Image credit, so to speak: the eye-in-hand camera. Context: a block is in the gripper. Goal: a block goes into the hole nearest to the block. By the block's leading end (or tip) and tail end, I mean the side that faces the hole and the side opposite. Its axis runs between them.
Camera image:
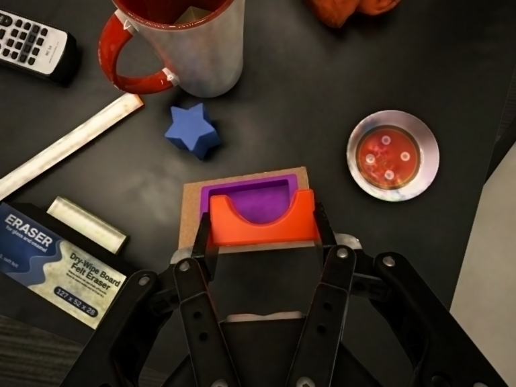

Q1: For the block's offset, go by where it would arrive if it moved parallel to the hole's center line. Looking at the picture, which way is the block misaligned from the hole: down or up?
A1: Down

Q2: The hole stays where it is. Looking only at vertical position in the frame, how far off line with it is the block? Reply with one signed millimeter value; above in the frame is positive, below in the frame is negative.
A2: -17.4 mm

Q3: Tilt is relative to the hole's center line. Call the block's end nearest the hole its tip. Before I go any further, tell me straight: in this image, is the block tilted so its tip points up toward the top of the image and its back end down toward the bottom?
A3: Yes

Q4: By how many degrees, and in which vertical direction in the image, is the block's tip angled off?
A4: 13° up

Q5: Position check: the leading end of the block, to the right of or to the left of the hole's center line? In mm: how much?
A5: 16.6 mm right

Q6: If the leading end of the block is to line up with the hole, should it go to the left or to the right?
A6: Left

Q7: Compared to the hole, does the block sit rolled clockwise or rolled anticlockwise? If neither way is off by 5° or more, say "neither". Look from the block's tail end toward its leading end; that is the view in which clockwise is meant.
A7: neither

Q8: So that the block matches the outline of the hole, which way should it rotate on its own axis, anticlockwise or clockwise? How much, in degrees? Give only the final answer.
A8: 1° anticlockwise

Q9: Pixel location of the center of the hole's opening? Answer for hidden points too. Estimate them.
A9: [247, 204]

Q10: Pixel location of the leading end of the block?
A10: [264, 219]

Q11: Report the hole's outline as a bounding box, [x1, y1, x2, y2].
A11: [206, 178, 291, 230]

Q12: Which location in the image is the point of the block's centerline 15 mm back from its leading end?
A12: [263, 218]

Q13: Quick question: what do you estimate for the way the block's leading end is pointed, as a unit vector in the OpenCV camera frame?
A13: [0.06, 0.15, 0.99]

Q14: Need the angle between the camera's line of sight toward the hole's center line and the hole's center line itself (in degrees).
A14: 26

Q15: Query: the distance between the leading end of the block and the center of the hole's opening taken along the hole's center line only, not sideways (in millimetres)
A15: 14.5

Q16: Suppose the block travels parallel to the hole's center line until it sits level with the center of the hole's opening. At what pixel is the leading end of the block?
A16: [268, 225]
